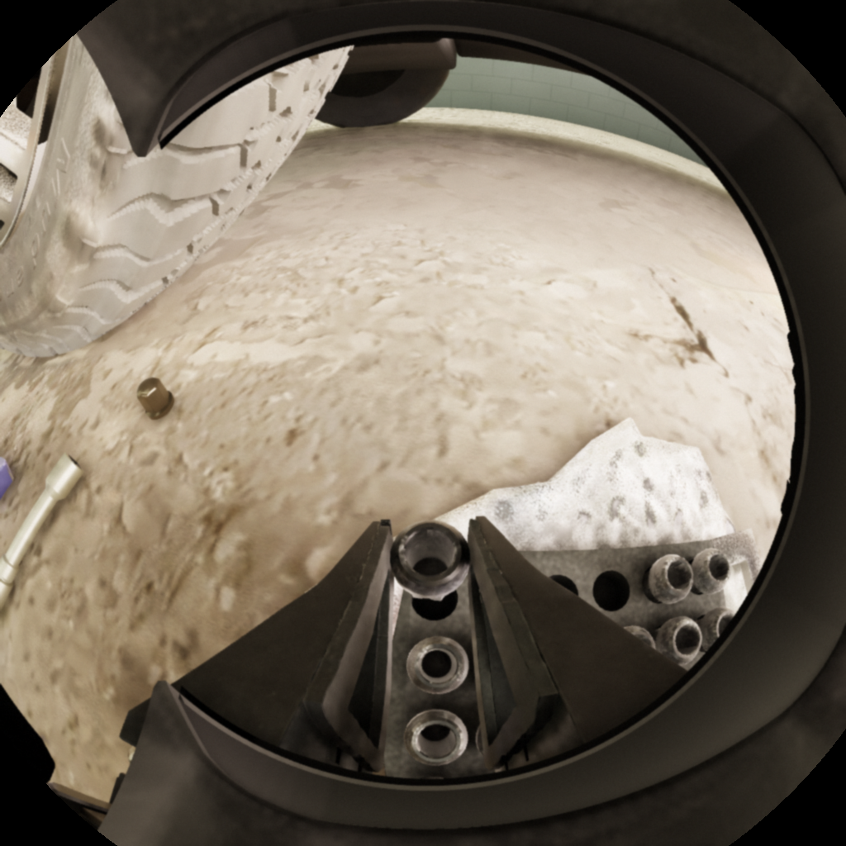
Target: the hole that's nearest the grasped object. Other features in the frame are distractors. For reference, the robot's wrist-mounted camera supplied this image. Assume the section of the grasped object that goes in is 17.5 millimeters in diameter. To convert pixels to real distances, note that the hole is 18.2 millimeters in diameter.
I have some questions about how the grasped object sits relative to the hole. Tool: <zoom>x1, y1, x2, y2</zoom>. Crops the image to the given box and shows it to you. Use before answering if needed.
<zoom>350, 520, 480, 650</zoom>
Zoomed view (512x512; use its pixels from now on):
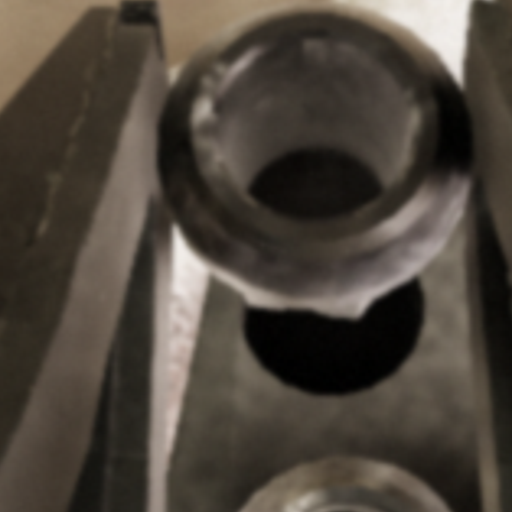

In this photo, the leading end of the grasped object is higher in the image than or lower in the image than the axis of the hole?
Higher

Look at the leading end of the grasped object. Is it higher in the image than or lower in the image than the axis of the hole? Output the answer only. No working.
Higher

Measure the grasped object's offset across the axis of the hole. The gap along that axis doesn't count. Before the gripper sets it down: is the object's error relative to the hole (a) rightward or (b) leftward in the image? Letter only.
b

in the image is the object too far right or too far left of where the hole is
too far left

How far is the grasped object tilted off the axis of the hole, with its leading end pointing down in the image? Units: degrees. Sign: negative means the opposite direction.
1

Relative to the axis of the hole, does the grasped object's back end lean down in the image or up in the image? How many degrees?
1° up

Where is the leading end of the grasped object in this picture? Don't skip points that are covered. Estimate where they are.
[315, 226]

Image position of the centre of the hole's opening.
[331, 307]

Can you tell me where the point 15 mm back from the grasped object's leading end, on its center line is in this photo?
[315, 179]

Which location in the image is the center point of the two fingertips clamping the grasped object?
[313, 65]

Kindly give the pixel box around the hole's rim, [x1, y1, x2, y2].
[239, 221, 424, 395]

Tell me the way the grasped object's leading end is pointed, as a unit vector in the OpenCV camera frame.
[0.02, 0.62, 0.78]

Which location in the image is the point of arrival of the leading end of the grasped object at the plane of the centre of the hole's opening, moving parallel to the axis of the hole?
[311, 286]

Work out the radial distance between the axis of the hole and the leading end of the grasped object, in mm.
3.1
